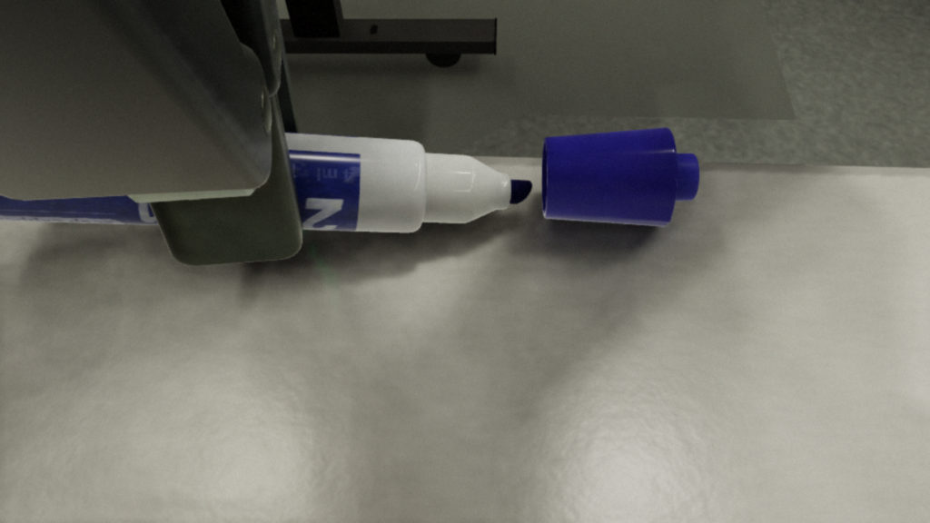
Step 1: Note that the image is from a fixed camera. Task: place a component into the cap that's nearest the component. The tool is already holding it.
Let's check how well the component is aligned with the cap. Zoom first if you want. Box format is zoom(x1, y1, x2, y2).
zoom(360, 80, 570, 290)
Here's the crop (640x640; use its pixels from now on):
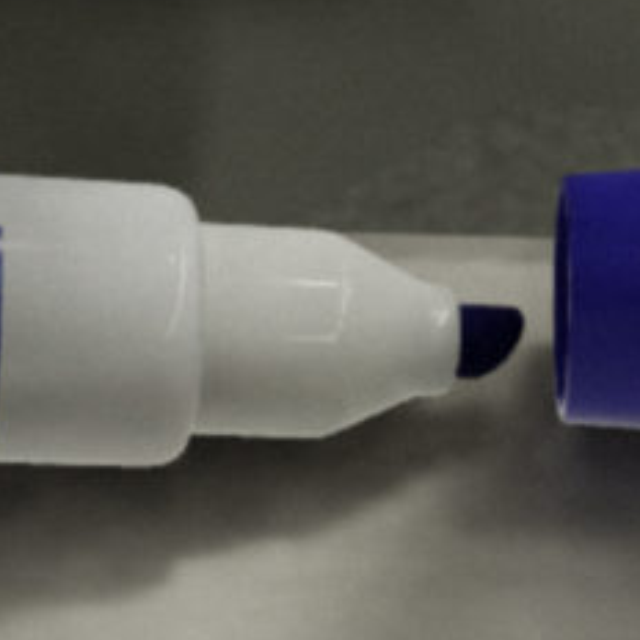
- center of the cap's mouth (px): (561, 299)
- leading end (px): (520, 330)
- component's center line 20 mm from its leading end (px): (212, 315)
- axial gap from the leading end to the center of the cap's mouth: 2 mm
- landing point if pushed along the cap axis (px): (559, 330)
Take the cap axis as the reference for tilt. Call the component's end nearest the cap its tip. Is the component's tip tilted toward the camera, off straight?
No.
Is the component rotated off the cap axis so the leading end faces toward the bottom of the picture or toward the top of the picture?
down
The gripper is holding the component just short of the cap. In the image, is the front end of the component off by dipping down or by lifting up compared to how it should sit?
down
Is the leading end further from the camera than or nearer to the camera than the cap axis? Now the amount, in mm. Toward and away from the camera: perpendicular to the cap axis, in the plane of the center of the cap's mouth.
Hard to tell from this view: somewhere between 5 mm nearer and 6 mm further. I'd look again from closer, or from another side.
